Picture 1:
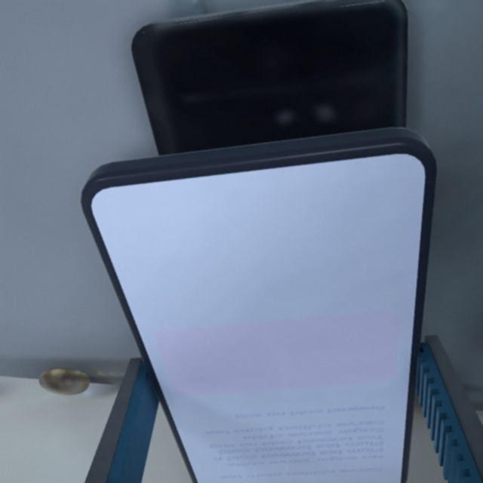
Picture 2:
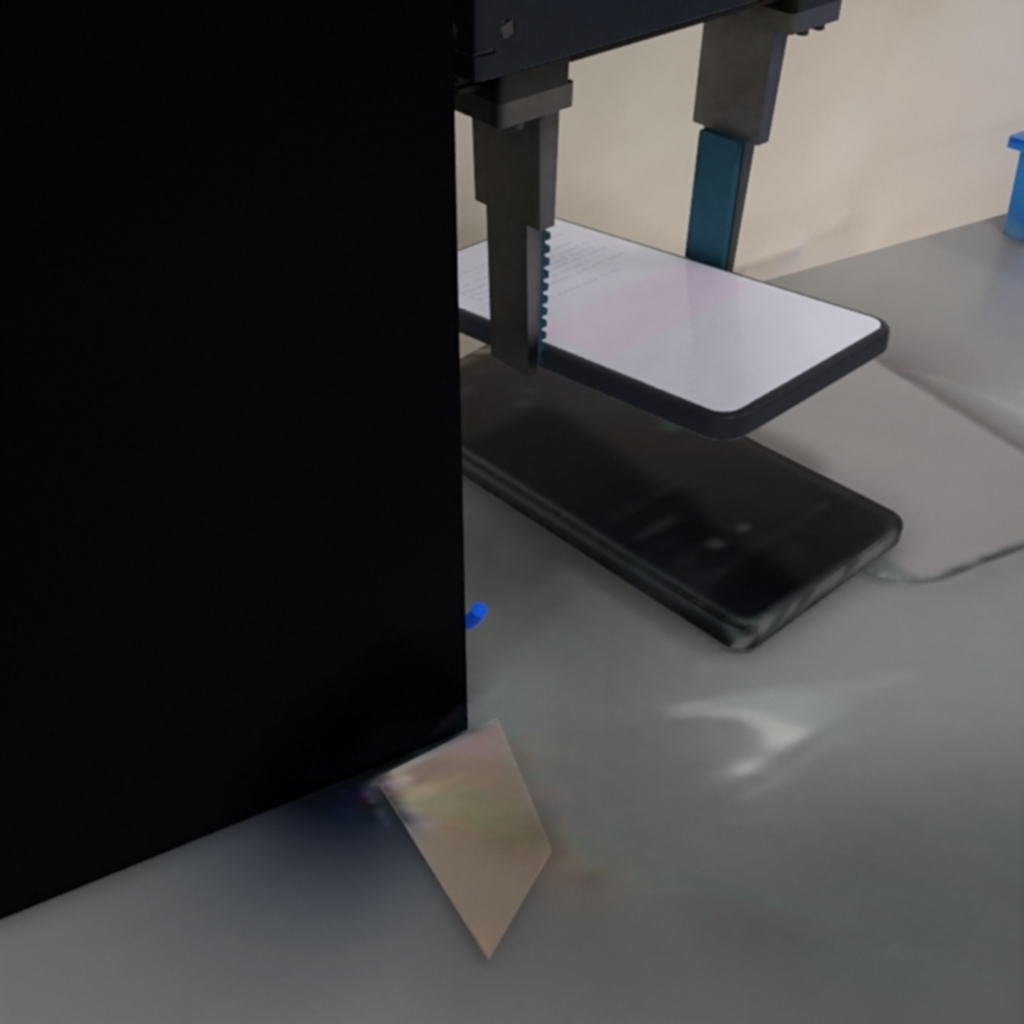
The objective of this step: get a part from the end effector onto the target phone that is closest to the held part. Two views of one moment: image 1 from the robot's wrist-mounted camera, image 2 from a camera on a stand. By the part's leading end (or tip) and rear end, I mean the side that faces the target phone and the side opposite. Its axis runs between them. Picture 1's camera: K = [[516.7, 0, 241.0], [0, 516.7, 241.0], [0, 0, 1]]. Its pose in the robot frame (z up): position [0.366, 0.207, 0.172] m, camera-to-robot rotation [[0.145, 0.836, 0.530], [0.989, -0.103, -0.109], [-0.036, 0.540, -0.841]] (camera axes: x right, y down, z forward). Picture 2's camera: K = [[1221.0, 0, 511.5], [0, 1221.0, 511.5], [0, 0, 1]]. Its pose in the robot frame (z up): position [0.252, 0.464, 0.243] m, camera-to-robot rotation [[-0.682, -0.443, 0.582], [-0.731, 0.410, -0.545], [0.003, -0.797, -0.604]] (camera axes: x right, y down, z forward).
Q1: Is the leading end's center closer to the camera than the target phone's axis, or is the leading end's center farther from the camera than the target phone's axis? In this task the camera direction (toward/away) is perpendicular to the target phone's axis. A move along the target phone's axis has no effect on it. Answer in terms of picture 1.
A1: farther

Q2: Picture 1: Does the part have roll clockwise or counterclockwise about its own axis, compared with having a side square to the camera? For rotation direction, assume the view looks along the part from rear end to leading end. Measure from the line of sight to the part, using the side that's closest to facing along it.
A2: counterclockwise

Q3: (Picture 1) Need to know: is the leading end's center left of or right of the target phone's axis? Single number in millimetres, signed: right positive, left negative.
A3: -6.6

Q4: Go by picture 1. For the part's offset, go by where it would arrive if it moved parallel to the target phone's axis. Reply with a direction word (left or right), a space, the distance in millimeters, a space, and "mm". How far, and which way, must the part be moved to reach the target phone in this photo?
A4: right 6.6 mm

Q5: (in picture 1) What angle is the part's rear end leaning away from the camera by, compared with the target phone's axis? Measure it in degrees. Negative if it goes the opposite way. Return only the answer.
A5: 5.1

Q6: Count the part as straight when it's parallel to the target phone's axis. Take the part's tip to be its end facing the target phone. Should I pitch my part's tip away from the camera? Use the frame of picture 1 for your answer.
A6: Yes.

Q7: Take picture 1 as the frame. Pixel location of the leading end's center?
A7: (281, 358)

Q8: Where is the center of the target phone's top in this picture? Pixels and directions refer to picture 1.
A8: (294, 258)

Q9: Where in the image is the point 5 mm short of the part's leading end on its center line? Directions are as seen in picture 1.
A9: (281, 370)

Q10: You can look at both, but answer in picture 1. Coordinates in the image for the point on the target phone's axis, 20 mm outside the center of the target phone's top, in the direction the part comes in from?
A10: (297, 291)

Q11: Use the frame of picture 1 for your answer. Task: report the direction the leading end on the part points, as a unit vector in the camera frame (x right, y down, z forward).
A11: [0.02, -0.61, 0.79]

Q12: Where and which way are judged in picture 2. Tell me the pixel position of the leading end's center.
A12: (622, 321)

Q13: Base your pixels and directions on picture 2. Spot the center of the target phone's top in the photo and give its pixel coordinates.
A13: (618, 450)

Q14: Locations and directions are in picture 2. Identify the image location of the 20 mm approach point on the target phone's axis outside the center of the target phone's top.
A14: (621, 400)

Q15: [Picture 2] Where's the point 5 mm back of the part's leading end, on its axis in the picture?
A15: (622, 307)

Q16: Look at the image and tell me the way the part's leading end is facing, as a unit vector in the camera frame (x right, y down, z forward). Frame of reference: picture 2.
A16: [0.06, 0.83, 0.55]

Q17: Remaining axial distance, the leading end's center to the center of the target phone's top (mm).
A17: 43.4 mm

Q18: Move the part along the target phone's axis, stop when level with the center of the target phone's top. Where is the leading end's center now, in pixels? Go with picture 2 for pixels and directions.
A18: (615, 433)

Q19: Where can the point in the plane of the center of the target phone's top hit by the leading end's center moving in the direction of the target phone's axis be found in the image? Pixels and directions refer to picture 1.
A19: (277, 276)

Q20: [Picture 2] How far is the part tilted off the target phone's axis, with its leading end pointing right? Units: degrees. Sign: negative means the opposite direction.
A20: 3.9

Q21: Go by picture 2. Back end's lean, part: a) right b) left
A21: b
